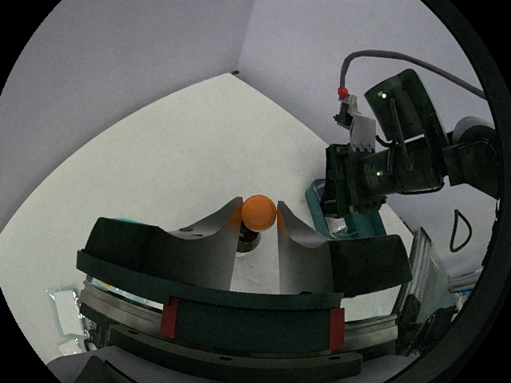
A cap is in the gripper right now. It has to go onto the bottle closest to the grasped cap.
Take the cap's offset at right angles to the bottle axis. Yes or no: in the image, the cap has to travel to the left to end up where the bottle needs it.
Yes
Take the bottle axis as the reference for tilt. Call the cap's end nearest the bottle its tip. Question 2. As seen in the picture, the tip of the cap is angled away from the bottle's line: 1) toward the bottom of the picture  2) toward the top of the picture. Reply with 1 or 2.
2
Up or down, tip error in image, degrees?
Up 11°
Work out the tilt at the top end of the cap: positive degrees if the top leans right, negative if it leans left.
-17°
